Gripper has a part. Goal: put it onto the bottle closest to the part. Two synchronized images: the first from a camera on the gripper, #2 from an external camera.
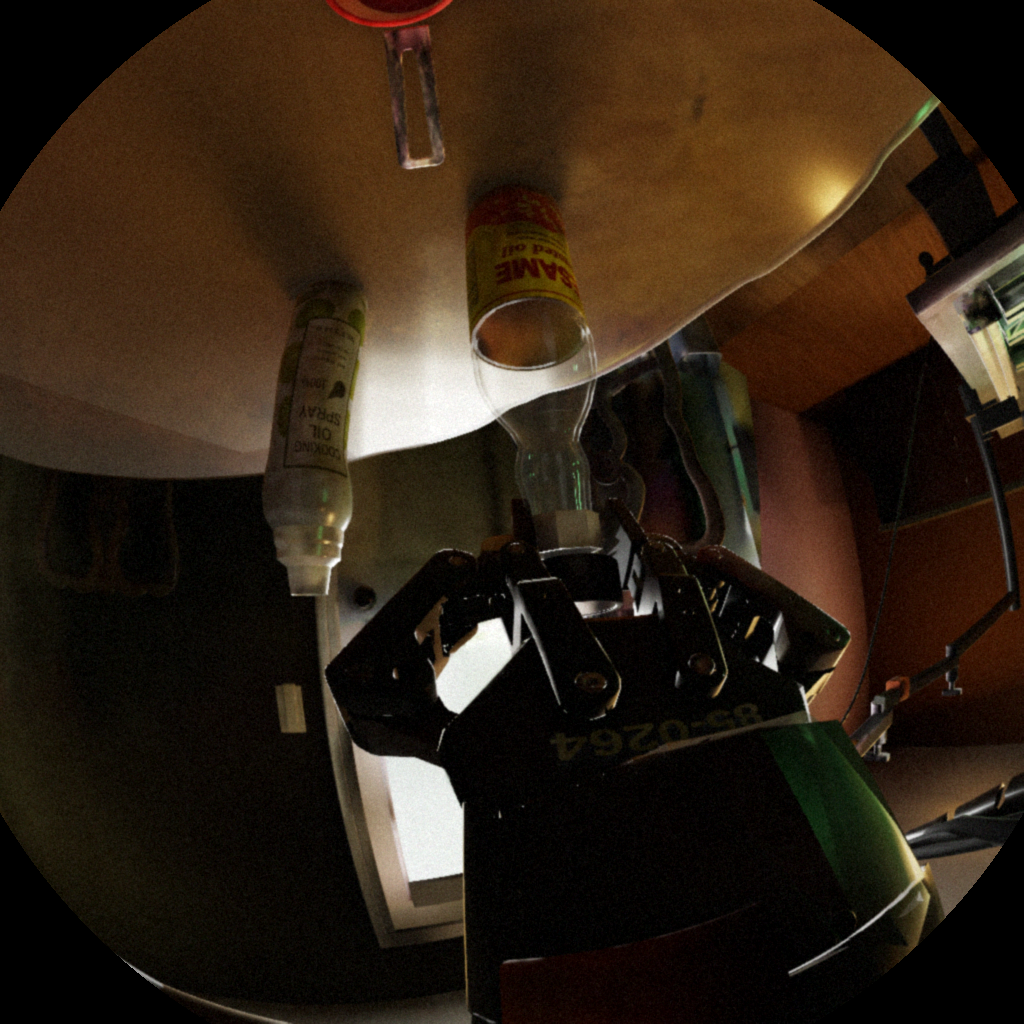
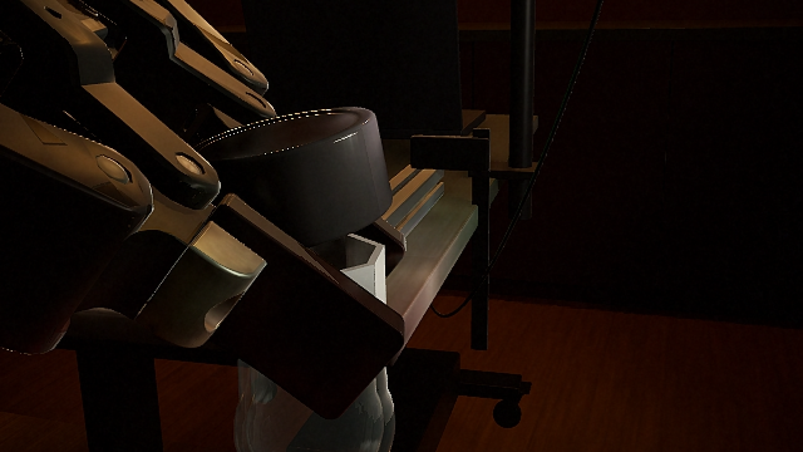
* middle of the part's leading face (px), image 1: x=572, y=566
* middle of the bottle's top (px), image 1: x=563, y=553
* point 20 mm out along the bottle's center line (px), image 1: x=569, y=605
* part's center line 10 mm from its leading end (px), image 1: x=574, y=592
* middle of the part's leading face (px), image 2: x=300, y=221
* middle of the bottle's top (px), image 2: x=303, y=253
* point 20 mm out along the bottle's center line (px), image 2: x=297, y=145
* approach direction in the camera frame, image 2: [0.02, 0.96, 0.27]
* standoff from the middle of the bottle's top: 5.4 mm
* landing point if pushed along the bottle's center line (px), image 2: x=302, y=248
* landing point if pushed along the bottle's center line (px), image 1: x=570, y=552
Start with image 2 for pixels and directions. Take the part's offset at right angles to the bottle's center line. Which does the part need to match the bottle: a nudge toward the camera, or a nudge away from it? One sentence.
It needs a nudge toward the camera.
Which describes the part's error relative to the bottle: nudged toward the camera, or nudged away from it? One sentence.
It's nudged away from the camera.
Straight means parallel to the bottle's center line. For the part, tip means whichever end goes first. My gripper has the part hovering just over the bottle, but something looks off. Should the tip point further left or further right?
Further left.
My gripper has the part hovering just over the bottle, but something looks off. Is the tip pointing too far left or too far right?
Too far right.
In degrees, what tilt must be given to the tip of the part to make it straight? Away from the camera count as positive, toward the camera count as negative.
-2°
